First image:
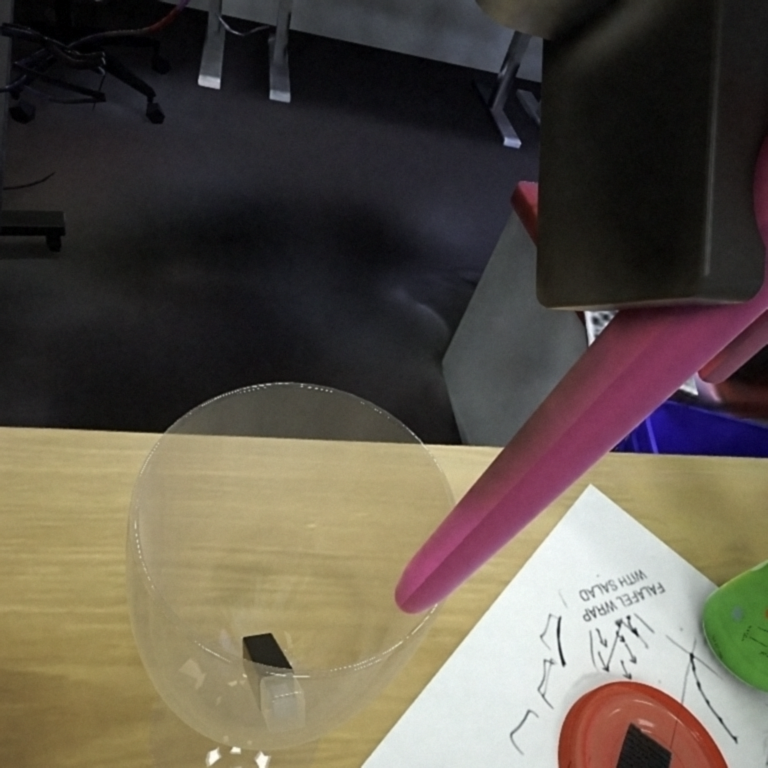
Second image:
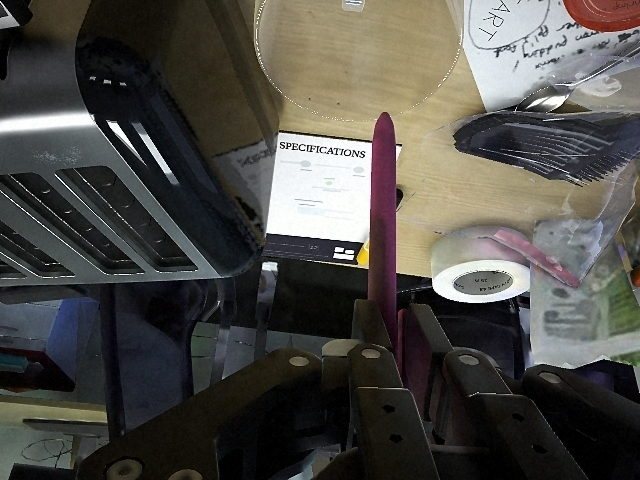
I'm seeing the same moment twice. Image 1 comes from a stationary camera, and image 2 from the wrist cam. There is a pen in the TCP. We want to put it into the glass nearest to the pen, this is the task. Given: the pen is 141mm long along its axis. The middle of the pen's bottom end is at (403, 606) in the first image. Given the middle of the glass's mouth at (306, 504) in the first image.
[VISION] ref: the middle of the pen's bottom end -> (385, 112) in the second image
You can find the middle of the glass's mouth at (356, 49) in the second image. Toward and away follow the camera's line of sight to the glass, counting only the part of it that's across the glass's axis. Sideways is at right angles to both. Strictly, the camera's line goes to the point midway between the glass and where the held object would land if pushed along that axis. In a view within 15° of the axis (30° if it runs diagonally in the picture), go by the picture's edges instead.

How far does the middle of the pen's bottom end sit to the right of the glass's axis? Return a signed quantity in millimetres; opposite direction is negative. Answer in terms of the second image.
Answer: 11.4

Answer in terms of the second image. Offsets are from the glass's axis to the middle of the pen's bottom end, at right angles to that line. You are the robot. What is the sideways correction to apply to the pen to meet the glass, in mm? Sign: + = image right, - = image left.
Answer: -11.4 mm

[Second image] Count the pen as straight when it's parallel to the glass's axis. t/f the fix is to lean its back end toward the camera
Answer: true

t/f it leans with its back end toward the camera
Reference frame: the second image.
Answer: false

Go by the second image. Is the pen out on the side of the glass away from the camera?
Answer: Yes

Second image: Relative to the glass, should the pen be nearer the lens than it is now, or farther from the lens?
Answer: Nearer

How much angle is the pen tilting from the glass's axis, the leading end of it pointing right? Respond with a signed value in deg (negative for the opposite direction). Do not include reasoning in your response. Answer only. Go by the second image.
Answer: 1

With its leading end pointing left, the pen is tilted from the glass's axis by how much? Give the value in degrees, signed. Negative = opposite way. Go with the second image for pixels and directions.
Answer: -1
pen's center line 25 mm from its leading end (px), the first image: (443, 564)
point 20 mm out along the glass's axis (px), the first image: (321, 456)
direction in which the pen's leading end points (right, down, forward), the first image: [-0.27, 0.59, 0.76]
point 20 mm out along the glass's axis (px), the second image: (355, 86)
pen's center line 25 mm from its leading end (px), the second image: (384, 161)
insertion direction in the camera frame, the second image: [0.06, -0.86, 0.50]
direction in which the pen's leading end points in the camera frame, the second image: [0.07, -0.90, 0.42]
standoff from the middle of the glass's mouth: 2.7 mm
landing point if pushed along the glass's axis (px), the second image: (384, 107)
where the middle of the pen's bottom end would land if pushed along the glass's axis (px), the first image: (399, 611)

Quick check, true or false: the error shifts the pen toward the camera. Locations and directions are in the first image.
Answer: True

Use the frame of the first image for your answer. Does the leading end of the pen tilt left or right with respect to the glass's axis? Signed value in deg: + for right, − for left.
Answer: -3

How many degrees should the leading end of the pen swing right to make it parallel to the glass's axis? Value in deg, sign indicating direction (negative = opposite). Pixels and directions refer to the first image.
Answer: 3
